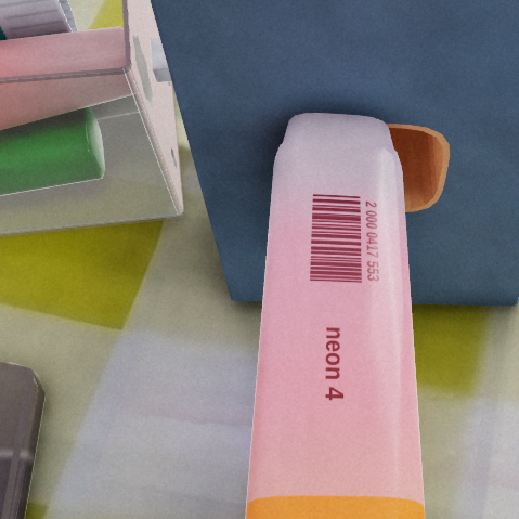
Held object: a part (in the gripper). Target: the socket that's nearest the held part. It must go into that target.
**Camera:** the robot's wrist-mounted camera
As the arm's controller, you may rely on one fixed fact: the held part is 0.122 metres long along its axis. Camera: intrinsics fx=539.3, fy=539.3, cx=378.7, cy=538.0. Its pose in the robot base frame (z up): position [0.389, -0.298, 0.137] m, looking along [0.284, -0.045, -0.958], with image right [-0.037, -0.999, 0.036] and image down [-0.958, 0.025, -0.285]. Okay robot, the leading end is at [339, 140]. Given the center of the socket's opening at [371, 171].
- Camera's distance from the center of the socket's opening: 14.6 cm

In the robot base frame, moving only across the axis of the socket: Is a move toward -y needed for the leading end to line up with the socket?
Yes
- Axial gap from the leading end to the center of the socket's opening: 1.5 mm

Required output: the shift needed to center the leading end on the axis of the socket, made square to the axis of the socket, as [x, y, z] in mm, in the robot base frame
[0.0, -7.1, -8.0]

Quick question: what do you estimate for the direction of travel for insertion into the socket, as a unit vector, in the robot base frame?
[1.00, 0.00, 0.00]

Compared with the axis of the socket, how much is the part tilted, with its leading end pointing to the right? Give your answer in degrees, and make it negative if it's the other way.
+1

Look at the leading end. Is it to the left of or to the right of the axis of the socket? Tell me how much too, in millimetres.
Left, 6.9 mm

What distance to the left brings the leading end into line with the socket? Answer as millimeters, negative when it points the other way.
-6.9
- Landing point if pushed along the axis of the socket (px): [338, 134]
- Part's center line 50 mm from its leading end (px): [337, 328]

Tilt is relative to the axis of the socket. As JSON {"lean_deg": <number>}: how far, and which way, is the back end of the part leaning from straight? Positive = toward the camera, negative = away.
{"lean_deg": 5}

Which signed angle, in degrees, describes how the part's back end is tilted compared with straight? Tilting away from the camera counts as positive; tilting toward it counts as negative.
-5°

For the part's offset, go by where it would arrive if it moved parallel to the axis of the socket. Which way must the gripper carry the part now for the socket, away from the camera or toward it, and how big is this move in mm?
Away from the camera, 8.2 mm.

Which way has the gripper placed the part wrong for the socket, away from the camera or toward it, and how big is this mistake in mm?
Toward the camera, 8.2 mm.

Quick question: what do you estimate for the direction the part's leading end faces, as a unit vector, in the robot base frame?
[1.00, -0.02, -0.09]
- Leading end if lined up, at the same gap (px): [372, 176]
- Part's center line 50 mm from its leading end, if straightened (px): [343, 345]

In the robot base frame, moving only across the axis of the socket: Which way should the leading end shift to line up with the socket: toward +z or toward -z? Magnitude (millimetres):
-z, 8.0 mm
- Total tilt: 5°
